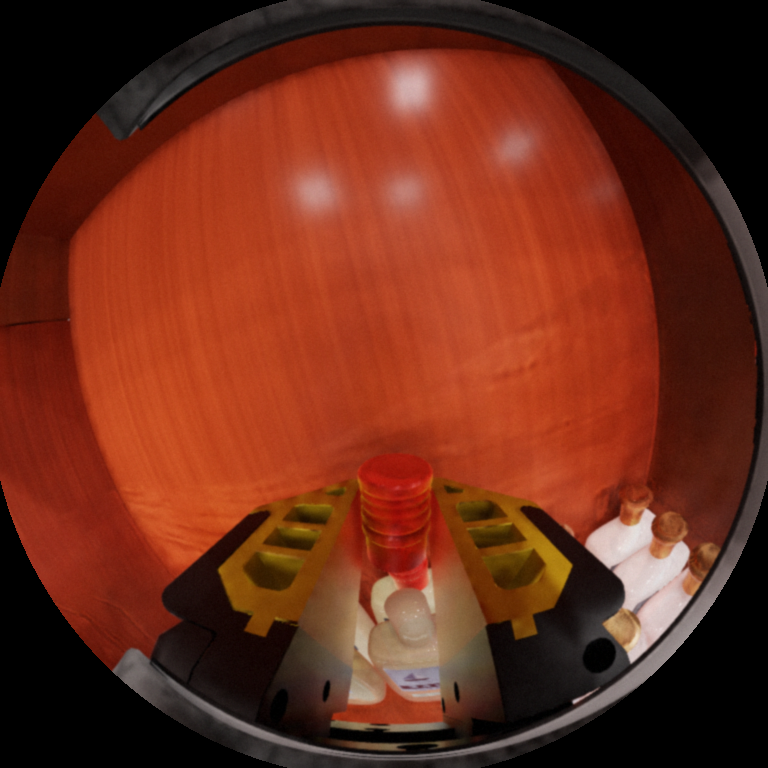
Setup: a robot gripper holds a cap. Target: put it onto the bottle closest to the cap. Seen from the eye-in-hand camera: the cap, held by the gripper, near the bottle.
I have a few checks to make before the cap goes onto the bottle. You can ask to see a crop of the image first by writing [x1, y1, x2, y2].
[270, 360, 530, 620]
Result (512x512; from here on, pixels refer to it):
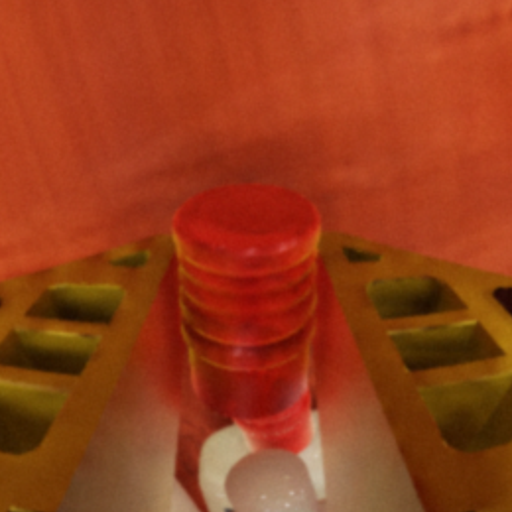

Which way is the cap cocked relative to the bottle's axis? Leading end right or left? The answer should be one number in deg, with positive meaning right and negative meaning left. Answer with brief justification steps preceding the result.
Leading end at (249, 380)
30 mm back along its center line: (247, 248)
If it were straight, that would be at (207, 253)
The difference has a component of 38.9 px right
At about 6.42 px/mm, that's 38.9 / 6.42 = 6.1 mm
Its tail end leans asin(6.1 / 30) = 12° that way, so its leading end points left
Final answer: -12

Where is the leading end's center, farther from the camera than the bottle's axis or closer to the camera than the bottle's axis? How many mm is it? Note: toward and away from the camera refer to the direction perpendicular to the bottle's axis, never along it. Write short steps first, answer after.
Leading end at (249, 380), bottle at (266, 480)
Gap along the axis ≈ 31.9 mm
Pushed straight on, it lands at (281, 469)
Its miss has a component of 5.8 px farther from the camera
Scale that way ≈ 3.48 px/mm
Offset = 5.8 / 3.48 = 1.7 mm
Final answer: 1.7 mm farther

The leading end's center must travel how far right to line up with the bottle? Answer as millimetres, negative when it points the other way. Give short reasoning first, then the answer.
Leading end at (249, 380), bottle at (266, 480)
Gap along the axis ≈ 31.9 mm
Pushed straight on, it lands at (281, 469)
Its miss has a component of 18.0 px right
Scale that way ≈ 4.64 px/mm
Offset = 18.0 / 4.64 = 3.9 mm
Final answer: -3.9

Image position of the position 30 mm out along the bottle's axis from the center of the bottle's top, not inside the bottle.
(233, 399)

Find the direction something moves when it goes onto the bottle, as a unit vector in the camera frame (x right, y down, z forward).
[0.24, 0.95, 0.18]

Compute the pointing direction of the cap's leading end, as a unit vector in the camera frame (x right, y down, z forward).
[0.04, 0.98, 0.18]

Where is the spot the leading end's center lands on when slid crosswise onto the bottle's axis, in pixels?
(231, 393)

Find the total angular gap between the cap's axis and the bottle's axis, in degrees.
12
